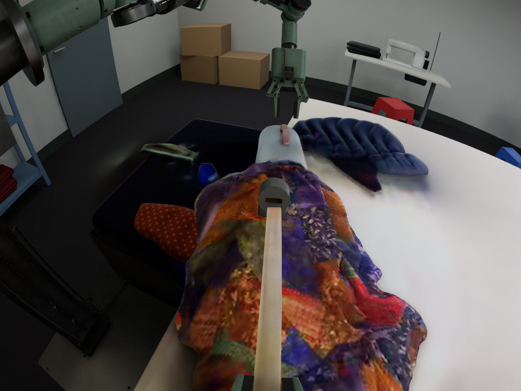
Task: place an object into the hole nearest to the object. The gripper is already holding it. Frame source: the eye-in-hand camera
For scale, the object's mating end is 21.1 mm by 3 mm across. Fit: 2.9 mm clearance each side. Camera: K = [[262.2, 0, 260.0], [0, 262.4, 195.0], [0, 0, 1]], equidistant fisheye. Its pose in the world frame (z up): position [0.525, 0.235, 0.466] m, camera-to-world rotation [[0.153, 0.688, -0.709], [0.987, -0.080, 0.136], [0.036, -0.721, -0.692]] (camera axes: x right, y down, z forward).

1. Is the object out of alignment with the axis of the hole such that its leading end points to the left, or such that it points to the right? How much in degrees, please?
1 degree right
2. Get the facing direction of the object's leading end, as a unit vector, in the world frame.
[-0.95, 0.22, -0.24]
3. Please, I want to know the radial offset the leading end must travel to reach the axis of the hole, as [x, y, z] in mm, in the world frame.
[0.1, -0.9, -1.1]
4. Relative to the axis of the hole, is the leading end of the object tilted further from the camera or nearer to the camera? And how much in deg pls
1 degree nearer
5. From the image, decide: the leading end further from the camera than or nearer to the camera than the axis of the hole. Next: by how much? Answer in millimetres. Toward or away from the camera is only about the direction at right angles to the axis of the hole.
1.1 mm nearer
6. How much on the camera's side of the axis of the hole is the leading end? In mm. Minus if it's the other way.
1.1
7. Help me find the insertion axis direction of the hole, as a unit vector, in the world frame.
[-0.94, 0.21, -0.26]
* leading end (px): (274, 207)
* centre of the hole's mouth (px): (273, 200)
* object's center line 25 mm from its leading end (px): (274, 217)
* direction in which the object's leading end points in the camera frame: [0.06, -0.49, 0.87]
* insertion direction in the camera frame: [0.05, -0.48, 0.88]
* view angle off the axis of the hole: 30 degrees
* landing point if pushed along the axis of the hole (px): (274, 200)
